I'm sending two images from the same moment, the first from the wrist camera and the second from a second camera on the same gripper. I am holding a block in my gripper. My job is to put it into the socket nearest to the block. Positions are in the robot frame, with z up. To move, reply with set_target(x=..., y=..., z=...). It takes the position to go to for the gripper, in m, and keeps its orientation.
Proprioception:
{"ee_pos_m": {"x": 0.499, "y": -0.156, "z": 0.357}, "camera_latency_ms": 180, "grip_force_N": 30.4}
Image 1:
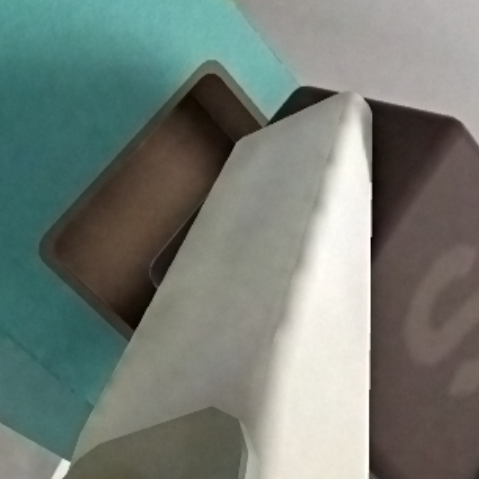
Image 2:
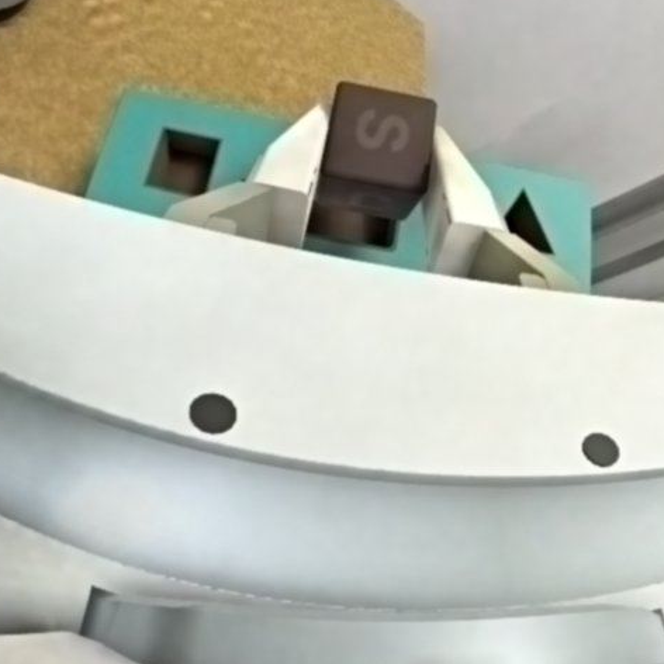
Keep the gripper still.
set_target(x=0.499, y=-0.156, z=0.357)
